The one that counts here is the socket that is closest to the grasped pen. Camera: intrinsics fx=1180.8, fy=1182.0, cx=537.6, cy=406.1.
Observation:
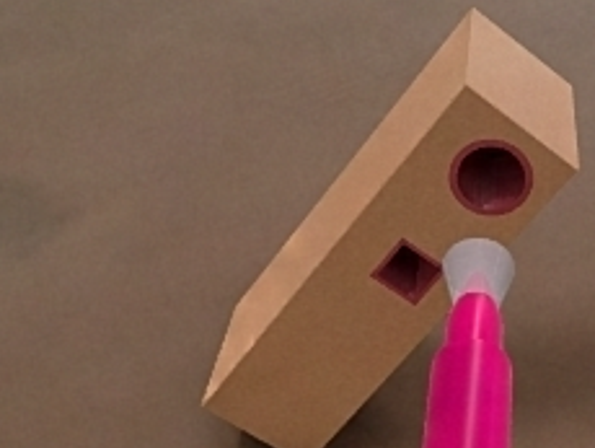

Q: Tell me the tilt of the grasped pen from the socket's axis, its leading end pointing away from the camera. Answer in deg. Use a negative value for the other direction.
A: -4

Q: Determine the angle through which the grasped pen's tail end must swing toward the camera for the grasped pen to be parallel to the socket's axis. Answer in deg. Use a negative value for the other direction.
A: 4

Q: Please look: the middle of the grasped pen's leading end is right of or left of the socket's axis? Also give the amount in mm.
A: Left, 2 mm

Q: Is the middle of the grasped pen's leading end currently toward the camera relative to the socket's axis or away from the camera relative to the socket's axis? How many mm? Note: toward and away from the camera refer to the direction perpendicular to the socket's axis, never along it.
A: Away, 2 mm

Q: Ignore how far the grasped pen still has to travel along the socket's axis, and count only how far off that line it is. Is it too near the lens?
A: No

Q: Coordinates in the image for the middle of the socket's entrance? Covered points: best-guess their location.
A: (491, 178)

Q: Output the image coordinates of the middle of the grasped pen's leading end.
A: (479, 263)

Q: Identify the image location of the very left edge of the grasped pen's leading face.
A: (445, 261)

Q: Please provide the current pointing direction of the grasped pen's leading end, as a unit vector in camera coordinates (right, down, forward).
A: [0.00, -0.66, 0.75]

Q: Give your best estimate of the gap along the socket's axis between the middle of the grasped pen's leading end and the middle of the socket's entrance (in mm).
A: 34 mm

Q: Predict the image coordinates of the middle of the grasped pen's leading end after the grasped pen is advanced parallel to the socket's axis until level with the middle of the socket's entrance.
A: (483, 187)

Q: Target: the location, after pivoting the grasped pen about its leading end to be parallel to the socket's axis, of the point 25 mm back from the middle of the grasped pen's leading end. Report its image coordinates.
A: (475, 330)
